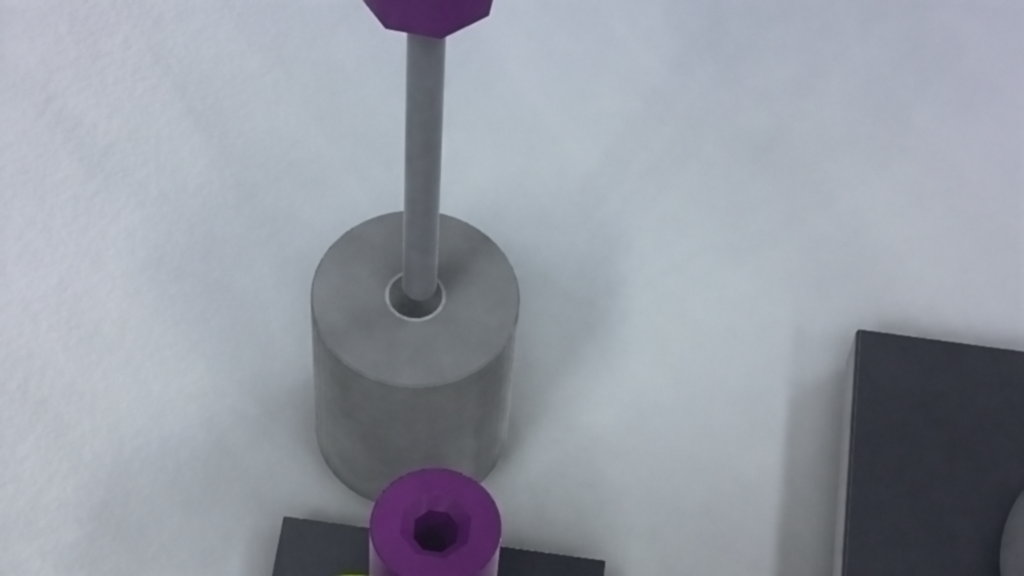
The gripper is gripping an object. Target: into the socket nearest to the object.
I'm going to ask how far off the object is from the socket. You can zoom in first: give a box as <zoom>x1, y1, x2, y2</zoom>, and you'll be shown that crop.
<zoom>300, 170, 510, 380</zoom>
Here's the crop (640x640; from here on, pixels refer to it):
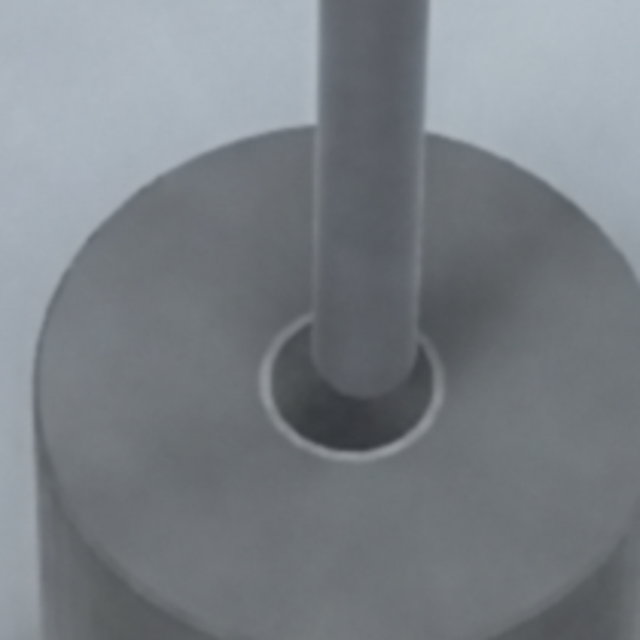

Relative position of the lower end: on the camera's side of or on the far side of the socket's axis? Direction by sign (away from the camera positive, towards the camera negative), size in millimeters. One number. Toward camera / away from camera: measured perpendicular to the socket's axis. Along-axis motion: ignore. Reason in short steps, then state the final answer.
Lower end at [363, 365], socket at [352, 382]
Gap along the axis ≈ 4.1 mm
Pushed straight in, it lands at [362, 403]
Its miss has a component of 20.7 px towards the camera
Scale that way ≈ 14.57 px/mm
Offset = 20.7 / 14.57 = 1.4 mm
Final answer: -1.4
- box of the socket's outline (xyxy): [270, 313, 433, 451]
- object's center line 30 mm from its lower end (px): [372, 65]
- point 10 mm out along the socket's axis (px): [355, 288]
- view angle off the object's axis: 33°
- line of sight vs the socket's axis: 32°
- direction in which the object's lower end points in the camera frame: [-0.05, 0.54, 0.84]
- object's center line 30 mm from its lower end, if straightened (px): [374, 70]
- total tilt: 1°
